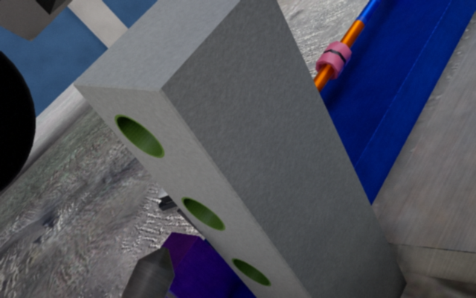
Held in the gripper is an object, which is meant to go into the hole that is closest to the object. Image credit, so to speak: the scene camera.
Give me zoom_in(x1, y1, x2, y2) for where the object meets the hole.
zoom_in(120, 168, 250, 298)
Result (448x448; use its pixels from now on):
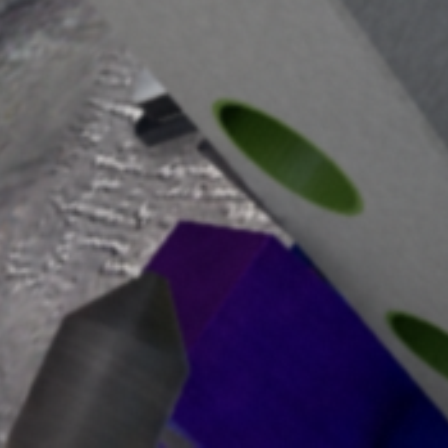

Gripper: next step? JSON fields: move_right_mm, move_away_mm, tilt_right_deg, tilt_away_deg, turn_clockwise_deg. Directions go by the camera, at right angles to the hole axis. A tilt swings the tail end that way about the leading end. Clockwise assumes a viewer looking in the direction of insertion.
{"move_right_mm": 3.2, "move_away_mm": -9.1, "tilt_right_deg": -13, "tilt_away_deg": -2, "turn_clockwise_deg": 0}
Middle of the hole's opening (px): x=287, y=158
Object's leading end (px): x=157, y=275
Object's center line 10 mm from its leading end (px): x=109, y=383
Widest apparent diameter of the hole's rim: 167 px
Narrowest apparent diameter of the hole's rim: 48 px
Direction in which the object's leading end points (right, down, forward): [0.36, -0.85, 0.39]
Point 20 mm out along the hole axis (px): x=147, y=351
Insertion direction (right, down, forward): [0.54, -0.73, 0.42]
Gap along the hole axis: 13.0 mm
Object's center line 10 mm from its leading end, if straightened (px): x=87, y=370
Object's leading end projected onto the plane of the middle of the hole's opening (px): x=242, y=159
